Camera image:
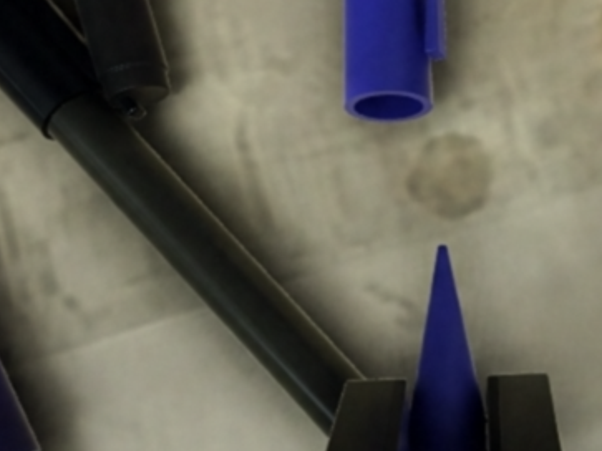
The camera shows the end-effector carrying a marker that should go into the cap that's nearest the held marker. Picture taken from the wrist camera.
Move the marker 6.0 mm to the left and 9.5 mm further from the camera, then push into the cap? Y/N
Yes. It's already straight, so go ahead.
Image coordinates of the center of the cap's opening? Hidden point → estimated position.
(388, 107)
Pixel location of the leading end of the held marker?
(442, 245)
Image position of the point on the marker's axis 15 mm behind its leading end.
(446, 379)
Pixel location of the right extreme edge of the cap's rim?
(424, 106)
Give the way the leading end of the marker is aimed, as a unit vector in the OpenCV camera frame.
[-0.05, -0.97, 0.25]
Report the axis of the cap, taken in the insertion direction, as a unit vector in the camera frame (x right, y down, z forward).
[-0.06, -0.96, 0.26]
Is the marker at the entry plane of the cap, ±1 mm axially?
no
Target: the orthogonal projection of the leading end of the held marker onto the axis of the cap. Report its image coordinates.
(393, 260)
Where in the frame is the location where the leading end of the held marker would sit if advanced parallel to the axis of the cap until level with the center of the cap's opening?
(435, 78)
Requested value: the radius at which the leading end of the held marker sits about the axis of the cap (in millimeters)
11.2
